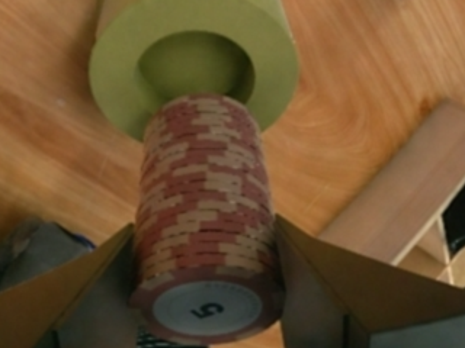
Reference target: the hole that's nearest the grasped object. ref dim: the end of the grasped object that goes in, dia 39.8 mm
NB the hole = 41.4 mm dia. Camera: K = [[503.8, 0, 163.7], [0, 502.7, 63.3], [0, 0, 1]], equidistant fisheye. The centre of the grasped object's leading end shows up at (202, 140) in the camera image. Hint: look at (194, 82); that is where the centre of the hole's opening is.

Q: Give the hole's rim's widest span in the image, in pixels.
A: 122 px

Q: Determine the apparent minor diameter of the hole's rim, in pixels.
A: 96 px

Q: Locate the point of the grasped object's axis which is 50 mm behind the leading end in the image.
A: (206, 259)

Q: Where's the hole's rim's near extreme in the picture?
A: (192, 30)

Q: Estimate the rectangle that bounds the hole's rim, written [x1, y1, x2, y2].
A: [133, 30, 255, 126]

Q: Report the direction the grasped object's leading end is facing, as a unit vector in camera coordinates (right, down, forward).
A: [0.04, -0.52, 0.86]

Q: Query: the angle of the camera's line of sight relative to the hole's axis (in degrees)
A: 39 degrees

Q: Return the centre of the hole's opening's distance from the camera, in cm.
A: 16.8 cm

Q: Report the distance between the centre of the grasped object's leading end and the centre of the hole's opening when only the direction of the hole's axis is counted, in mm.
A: 10.9 mm

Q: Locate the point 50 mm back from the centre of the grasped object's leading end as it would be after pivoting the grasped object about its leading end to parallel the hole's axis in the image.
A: (206, 269)

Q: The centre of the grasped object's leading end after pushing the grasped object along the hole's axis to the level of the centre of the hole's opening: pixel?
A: (201, 118)

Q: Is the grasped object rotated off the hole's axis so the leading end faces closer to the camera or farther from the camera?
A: Farther

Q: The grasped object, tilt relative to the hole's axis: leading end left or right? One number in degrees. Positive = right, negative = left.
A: 0

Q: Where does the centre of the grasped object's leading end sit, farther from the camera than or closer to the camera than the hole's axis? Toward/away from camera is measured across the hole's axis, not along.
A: Farther

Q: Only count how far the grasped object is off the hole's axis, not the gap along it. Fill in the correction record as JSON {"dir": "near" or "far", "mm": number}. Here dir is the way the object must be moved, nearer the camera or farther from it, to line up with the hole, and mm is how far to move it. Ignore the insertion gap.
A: {"dir": "near", "mm": 16.8}

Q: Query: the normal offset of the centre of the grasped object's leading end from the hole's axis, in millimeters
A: 16.9 mm
